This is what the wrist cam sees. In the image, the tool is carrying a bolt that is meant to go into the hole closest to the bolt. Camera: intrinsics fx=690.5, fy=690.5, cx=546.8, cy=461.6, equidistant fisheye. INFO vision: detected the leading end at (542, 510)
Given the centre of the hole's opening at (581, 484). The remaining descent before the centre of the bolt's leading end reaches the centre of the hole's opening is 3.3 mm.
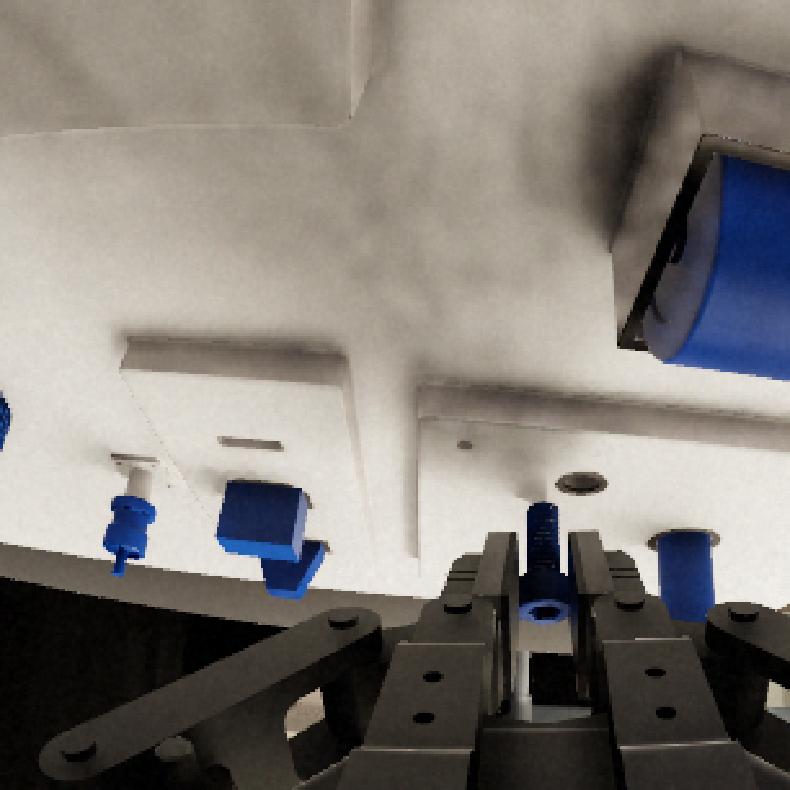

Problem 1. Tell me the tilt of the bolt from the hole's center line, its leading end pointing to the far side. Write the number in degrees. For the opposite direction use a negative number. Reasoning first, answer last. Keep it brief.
If it were straight, the bolt would be seen about 66° from end-on
It's seen about 55° from end-on
Its back end leans 66 - 55 = 11° to the near side, so its leading end points to the far side
So: 11
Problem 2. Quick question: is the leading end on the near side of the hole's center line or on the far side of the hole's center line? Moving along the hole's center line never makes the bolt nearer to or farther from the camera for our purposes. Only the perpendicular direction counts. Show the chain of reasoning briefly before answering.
Leading end at (542, 510), hole at (581, 484)
Gap along the axis ≈ 3.3 mm
Pushed straight in, it lands at (542, 498)
Its miss has a component of 14.1 px to the far side
Scale that way ≈ 1.77 px/mm
Offset = 14.1 / 1.77 = 8.0 mm
So: far side
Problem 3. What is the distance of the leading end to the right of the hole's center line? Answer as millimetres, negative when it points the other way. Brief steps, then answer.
Leading end at (542, 510), hole at (581, 484)
Gap along the axis ≈ 3.3 mm
Pushed straight in, it lands at (542, 498)
Its miss has a component of 39.2 px left
Scale that way ≈ 4.08 px/mm
Offset = 39.2 / 4.08 = 9.6 mm
So: -9.6
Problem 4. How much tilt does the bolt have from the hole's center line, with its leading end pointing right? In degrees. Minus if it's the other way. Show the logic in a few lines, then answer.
Leading end at (542, 510)
20 mm back along its center line: (543, 580)
If it were straight, that would be at (540, 586)
The difference has a component of 3.2 px right
At about 4.27 px/mm, that's 3.2 / 4.27 = 0.7 mm
Its back end leans asin(0.7 / 20) = 2° that way, so its leading end points left
So: -2
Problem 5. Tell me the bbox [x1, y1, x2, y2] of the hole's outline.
[563, 475, 600, 492]
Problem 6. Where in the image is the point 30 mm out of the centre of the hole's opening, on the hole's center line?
(582, 604)
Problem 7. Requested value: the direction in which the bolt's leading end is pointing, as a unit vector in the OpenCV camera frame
[-0.02, -0.78, 0.63]
